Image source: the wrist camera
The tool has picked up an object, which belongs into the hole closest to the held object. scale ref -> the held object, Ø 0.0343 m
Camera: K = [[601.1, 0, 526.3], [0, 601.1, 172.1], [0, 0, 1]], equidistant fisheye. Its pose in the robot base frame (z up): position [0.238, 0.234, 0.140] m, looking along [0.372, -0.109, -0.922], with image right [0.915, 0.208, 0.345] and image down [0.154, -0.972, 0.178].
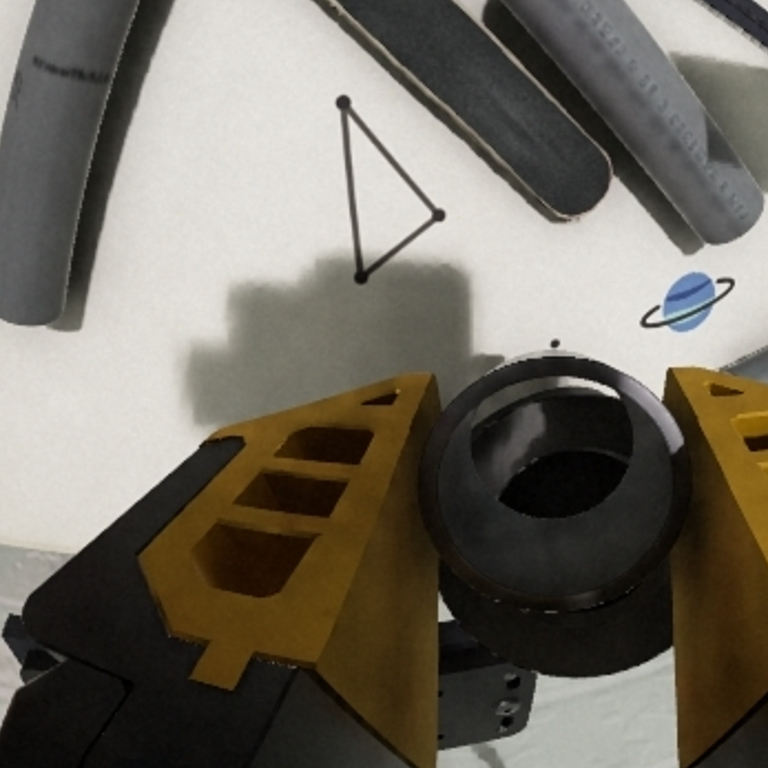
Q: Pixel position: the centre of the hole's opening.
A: [582, 539]
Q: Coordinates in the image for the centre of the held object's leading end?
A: [551, 442]
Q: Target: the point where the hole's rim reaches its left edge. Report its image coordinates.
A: [484, 539]
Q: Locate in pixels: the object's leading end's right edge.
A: [646, 439]
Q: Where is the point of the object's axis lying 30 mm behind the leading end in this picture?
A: [555, 482]
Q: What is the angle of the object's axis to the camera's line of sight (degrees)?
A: 10 degrees
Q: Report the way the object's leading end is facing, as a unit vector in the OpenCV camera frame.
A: [0.02, 0.27, 0.96]
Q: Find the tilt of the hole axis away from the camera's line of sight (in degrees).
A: 7 degrees
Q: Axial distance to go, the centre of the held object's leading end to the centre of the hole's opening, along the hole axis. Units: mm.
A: Hard to tell when looking along the axis: about 3 to 17 mm. A look from the side would settle it.
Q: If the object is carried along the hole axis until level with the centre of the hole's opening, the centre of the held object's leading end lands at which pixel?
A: [550, 446]
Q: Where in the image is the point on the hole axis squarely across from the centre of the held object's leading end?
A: [587, 546]
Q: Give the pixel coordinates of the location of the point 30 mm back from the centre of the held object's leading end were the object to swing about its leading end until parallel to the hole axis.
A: [555, 430]
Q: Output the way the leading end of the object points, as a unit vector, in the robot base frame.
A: [0.42, -0.36, -0.83]
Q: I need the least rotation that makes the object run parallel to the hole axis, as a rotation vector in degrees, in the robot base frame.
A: [-12, -3, -5]
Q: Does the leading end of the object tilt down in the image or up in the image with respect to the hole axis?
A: Up
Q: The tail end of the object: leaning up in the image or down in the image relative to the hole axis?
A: Down
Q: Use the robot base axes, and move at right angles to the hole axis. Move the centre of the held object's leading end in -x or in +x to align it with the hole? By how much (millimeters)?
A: +x, 5 mm
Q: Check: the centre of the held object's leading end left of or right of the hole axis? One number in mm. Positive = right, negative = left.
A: -6
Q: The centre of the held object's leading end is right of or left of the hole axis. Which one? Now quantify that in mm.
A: Left, 6 mm
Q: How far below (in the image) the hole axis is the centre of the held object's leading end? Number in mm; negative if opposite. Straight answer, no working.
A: -19
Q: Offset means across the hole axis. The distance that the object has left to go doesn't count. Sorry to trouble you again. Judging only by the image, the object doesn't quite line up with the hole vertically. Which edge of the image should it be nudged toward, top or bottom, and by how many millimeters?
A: Bottom, 19 mm
